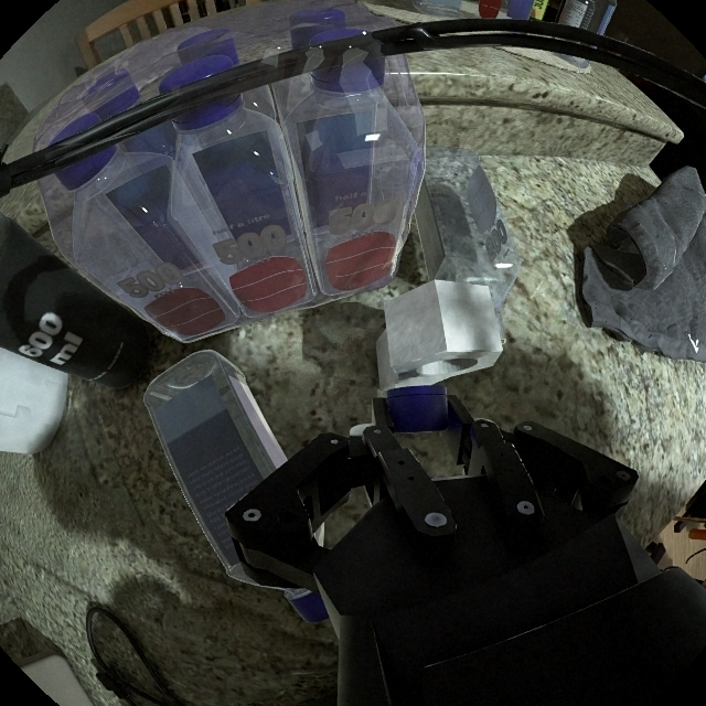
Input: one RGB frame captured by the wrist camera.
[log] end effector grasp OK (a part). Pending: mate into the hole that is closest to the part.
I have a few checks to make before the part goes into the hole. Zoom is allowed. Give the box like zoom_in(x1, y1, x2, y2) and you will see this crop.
zoom_in(310, 230, 560, 480)
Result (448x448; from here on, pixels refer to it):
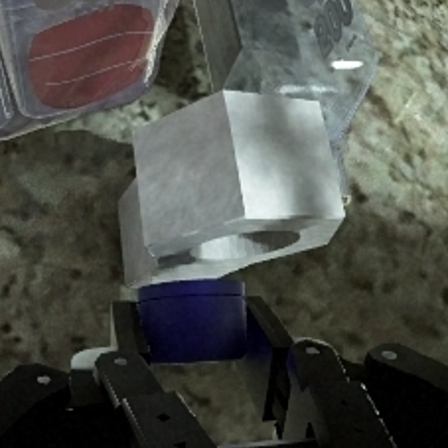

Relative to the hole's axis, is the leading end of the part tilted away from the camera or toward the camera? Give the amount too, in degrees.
1 deg toward

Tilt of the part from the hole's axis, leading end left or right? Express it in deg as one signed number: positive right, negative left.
3

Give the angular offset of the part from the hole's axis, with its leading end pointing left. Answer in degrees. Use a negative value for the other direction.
-3
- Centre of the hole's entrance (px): (245, 246)
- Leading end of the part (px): (190, 287)
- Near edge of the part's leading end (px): (185, 279)
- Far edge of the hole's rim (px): (244, 257)
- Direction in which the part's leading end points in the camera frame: [-0.02, -0.96, 0.26]
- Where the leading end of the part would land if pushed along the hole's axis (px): (186, 253)
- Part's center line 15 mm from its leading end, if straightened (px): (195, 339)
